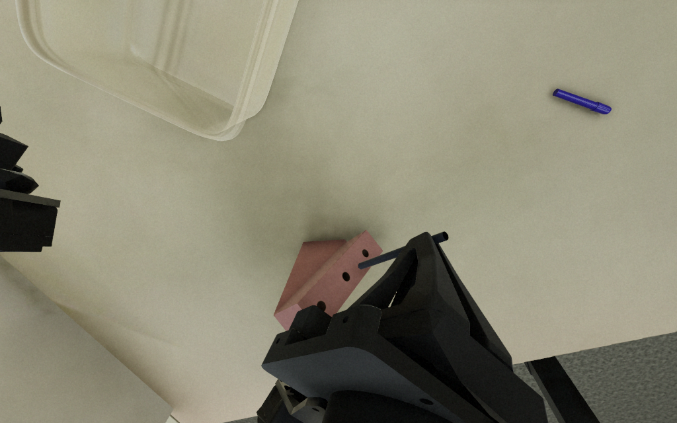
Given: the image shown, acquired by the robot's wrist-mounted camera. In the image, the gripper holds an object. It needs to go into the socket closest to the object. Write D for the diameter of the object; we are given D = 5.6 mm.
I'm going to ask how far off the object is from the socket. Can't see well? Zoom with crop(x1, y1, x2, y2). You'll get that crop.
crop(310, 220, 410, 320)
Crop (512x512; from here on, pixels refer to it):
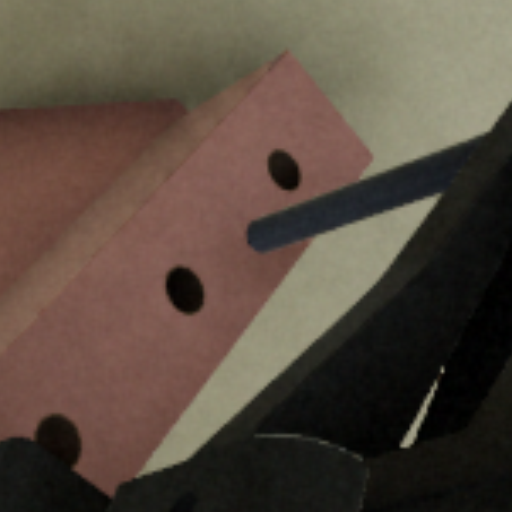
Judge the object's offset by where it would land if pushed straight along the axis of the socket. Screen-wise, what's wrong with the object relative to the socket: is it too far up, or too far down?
It's too far up on the screen.
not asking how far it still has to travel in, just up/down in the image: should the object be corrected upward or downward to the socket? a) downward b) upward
a
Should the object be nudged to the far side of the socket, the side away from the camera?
Yes
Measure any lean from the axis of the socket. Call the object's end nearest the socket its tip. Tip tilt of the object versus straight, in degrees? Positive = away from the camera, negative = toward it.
+5.8°
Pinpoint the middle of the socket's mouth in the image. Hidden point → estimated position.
(184, 290)
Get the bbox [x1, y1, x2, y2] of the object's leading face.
[245, 219, 272, 254]
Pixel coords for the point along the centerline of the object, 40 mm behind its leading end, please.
(436, 173)
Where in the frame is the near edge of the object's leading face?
(246, 242)
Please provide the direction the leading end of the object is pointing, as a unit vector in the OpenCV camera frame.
[-0.55, 0.37, 0.75]
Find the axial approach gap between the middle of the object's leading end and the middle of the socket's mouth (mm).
25 mm
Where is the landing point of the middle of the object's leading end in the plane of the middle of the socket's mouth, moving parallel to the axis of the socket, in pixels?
(164, 285)
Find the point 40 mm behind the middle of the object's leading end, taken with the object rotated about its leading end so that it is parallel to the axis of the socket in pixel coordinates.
(441, 142)
